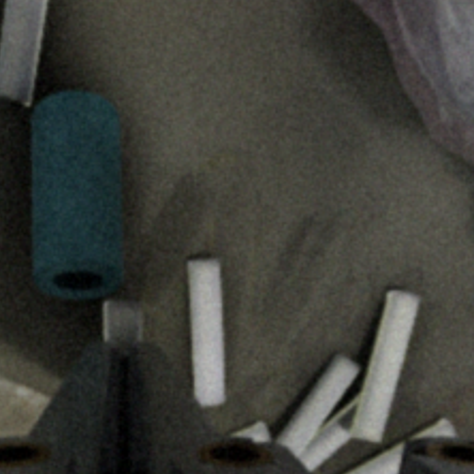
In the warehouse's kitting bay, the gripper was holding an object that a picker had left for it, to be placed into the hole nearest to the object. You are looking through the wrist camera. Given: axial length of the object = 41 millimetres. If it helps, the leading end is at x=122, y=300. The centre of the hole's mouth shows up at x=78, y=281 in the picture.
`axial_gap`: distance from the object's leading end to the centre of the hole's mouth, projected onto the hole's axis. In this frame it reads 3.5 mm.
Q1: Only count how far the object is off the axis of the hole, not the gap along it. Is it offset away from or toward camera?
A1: Away

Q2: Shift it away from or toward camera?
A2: Toward

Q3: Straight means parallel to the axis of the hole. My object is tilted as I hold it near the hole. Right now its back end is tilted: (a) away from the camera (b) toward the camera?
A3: a

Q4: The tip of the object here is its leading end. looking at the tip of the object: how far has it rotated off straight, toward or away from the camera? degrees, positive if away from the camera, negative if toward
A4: -20°

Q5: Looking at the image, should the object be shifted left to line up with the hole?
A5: Yes
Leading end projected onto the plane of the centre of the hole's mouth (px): x=122, y=283
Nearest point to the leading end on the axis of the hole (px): x=78, y=297
